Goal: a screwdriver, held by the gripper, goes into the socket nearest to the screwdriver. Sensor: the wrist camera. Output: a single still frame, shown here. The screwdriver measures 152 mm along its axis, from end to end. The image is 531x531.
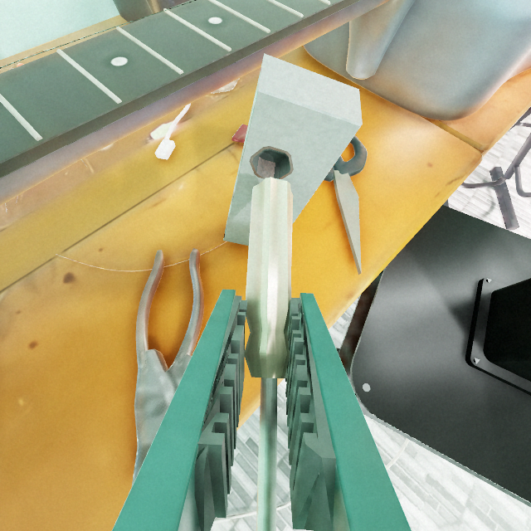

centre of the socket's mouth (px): (271, 165)
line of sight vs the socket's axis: 44.2 degrees
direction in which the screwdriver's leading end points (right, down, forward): [0.03, -0.91, 0.41]
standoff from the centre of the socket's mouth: 19.1 mm
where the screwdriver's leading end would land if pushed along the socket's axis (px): (276, 151)
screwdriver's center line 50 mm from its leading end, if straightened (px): (260, 313)
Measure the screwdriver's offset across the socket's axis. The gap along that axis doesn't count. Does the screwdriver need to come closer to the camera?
No.
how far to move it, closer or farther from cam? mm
farther, 8.0 mm
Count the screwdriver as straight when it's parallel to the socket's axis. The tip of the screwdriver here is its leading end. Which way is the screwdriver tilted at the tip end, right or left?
Left
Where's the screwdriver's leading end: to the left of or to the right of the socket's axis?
right
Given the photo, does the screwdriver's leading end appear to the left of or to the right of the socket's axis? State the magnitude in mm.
right, 1.5 mm
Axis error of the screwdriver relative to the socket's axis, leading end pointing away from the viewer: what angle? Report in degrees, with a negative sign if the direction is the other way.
+0.5
